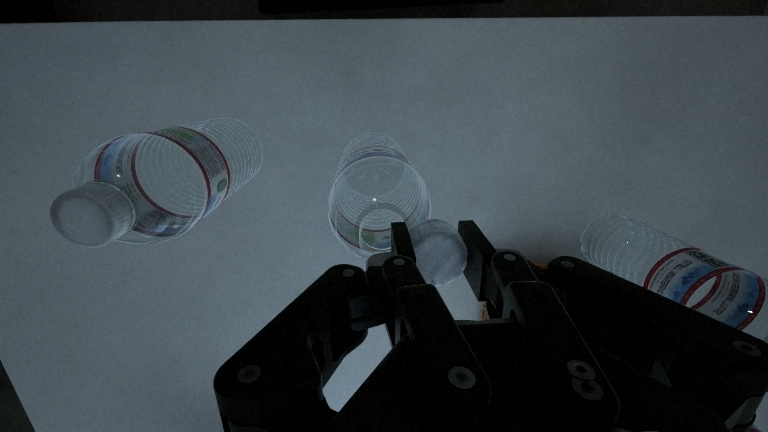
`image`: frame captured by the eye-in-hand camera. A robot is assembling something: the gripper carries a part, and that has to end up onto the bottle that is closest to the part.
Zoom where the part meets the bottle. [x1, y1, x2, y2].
[320, 160, 520, 360]
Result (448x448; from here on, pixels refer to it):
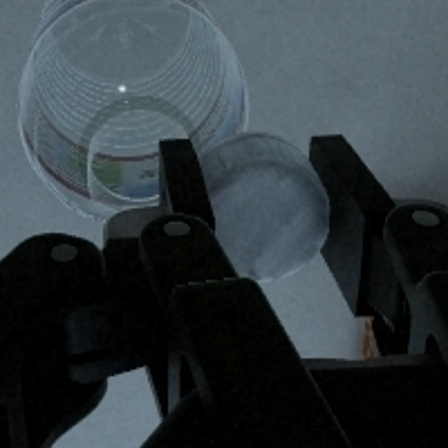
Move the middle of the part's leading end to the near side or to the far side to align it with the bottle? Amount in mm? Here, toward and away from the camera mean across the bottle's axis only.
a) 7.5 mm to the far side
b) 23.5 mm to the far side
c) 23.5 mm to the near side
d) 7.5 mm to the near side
d
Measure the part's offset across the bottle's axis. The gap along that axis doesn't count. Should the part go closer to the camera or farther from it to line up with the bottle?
Closer
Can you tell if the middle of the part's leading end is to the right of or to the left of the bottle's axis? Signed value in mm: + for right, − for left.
21.6
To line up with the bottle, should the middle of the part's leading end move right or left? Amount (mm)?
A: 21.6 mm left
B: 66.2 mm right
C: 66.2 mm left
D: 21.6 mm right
A
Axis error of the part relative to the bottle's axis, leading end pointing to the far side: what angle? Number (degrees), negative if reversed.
-0.8
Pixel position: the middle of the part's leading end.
(250, 192)
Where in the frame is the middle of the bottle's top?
(140, 157)
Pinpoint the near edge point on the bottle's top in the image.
(122, 100)
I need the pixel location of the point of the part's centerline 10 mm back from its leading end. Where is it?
(259, 213)
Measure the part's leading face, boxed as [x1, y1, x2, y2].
[185, 131, 315, 250]
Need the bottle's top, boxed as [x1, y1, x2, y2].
[77, 98, 203, 214]
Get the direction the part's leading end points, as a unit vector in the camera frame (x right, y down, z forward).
[-0.05, -0.35, 0.93]
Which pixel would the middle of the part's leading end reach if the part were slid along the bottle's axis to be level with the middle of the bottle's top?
(236, 160)
